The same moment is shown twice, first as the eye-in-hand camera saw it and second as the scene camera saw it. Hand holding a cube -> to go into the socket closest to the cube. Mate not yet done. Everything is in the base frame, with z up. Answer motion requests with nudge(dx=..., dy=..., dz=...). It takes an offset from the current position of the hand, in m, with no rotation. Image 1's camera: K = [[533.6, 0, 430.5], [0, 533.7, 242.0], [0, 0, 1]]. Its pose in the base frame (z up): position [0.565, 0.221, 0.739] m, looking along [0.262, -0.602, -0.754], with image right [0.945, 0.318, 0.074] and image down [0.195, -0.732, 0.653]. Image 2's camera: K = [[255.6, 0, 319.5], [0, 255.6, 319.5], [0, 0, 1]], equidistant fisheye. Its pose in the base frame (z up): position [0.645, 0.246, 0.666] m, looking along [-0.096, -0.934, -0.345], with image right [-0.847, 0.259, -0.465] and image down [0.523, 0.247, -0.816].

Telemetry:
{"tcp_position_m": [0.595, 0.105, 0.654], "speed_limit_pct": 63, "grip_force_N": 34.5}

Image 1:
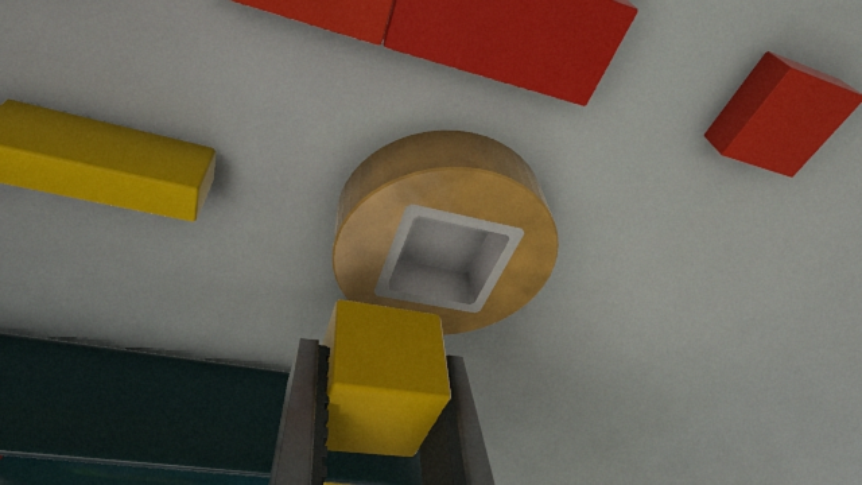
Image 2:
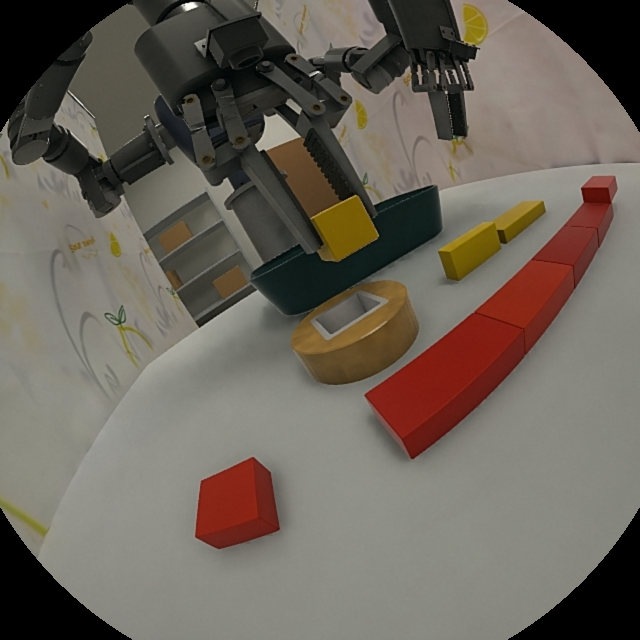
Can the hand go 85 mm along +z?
nudge(dx=0.000, dy=0.000, dz=0.085)
